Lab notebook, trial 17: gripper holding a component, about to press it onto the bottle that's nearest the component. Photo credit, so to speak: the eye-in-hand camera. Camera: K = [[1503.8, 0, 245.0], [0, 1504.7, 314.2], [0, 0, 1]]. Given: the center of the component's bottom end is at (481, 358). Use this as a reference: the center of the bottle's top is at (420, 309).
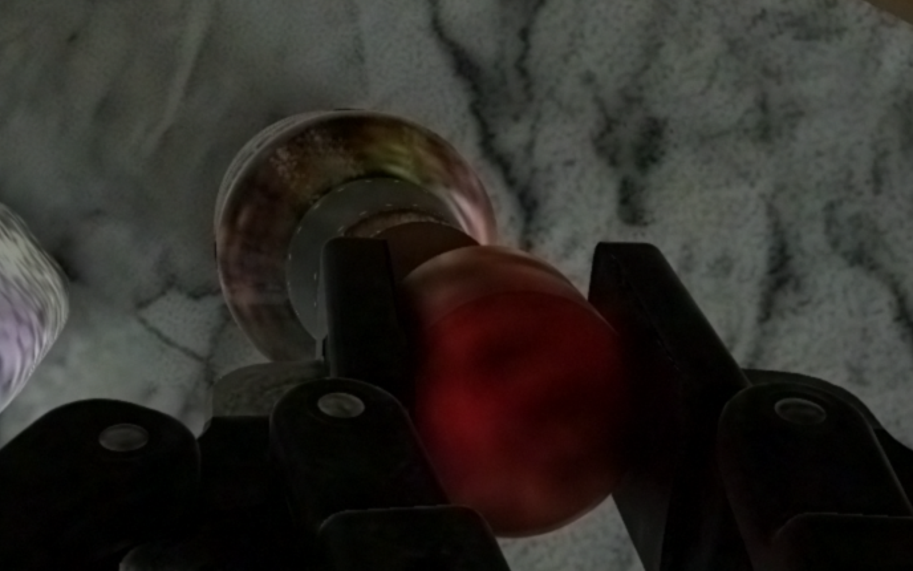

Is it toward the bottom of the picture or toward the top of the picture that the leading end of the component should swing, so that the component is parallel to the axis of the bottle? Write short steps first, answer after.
Leading end at (481, 358)
20 mm back along its center line: (518, 411)
If it were straight, that would be at (517, 390)
The difference has a component of 21.3 px toward the bottom of the picture
At about 10.0 px/mm, that's 21.3 / 10.0 = 2.1 mm
Its back end leans asin(2.1 / 20) = 6° that way, so its leading end points toward the top of the picture
Answer: Down
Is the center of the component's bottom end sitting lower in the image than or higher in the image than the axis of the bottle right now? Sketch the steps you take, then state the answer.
Leading end at (481, 358), bottle at (420, 309)
Gap along the axis ≈ 14.6 mm
Pushed straight on, it lands at (460, 339)
Its miss has a component of 30.3 px toward the bottom of the picture
Scale that way ≈ 8.19 px/mm
Offset = 30.3 / 8.19 = 3.7 mm
Answer: Lower
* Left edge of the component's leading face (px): (366, 358)
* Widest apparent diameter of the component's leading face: 232 px
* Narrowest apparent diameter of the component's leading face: 218 px
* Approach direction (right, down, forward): [-0.02, -0.13, 0.99]
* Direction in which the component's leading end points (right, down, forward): [-0.03, -0.23, 0.97]
